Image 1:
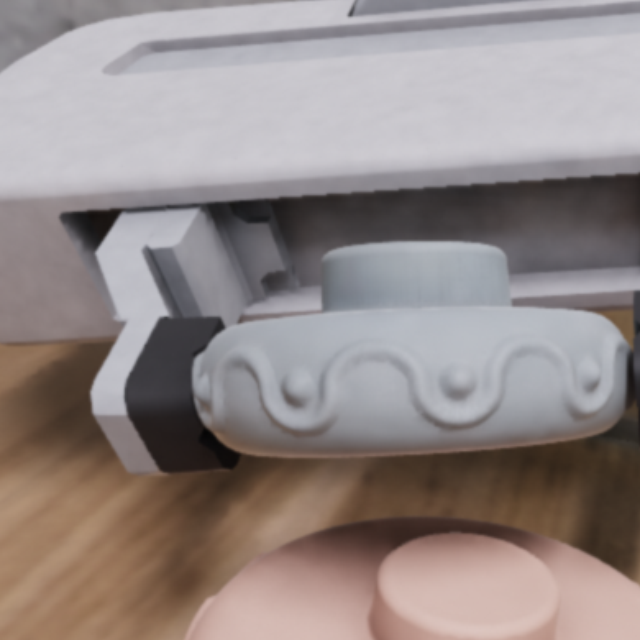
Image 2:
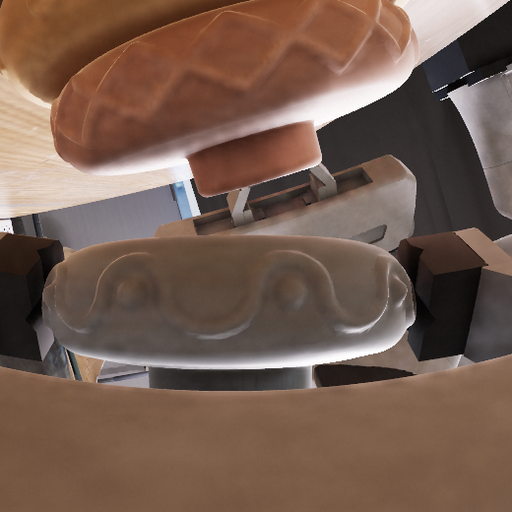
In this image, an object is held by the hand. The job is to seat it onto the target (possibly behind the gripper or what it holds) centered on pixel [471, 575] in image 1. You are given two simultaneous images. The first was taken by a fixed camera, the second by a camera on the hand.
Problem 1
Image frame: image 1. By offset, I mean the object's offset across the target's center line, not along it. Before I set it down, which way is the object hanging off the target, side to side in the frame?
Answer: Left
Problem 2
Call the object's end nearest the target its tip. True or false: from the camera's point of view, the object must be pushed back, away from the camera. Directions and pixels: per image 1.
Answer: False
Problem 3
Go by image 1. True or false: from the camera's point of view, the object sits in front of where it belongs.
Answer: False
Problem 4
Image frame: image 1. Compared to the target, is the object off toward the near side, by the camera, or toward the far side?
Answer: Toward the far side, 14.1 mm.
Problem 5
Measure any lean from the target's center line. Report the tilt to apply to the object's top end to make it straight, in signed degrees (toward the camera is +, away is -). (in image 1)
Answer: +21°
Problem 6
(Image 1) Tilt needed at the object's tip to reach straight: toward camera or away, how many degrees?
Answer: Away, 21°
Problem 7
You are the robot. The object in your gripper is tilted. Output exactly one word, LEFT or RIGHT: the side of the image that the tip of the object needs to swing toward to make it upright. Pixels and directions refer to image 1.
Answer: LEFT
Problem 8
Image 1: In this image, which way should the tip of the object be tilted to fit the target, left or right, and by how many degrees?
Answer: Left, 12 degrees
